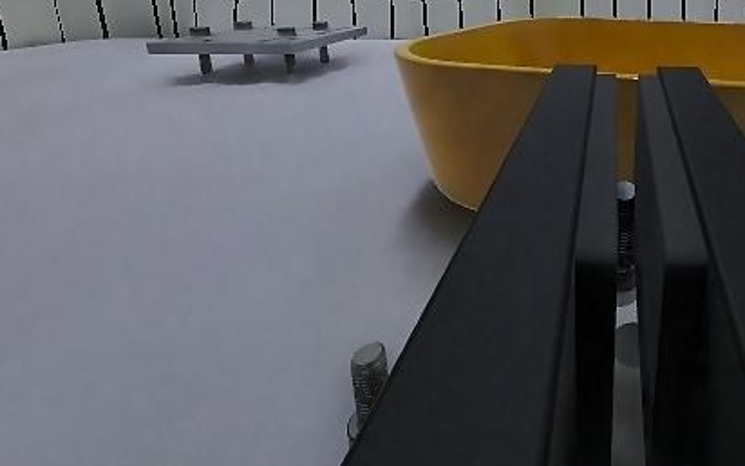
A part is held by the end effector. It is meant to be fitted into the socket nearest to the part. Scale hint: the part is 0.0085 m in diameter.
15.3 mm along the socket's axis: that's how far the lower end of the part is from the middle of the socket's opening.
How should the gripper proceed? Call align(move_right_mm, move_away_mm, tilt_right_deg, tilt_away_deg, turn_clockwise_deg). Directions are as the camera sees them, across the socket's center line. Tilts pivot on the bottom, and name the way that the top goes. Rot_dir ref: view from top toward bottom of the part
align(3.4, 2.1, -1, 20, 0)
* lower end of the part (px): (619, 284)
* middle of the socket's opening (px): (635, 343)
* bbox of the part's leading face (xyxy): [597, 263, 642, 308]
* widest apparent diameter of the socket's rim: 51 px
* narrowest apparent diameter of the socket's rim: 45 px
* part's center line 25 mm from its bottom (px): (624, 194)
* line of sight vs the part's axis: 30 degrees
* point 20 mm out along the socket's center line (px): (638, 255)
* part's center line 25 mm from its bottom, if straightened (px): (622, 161)
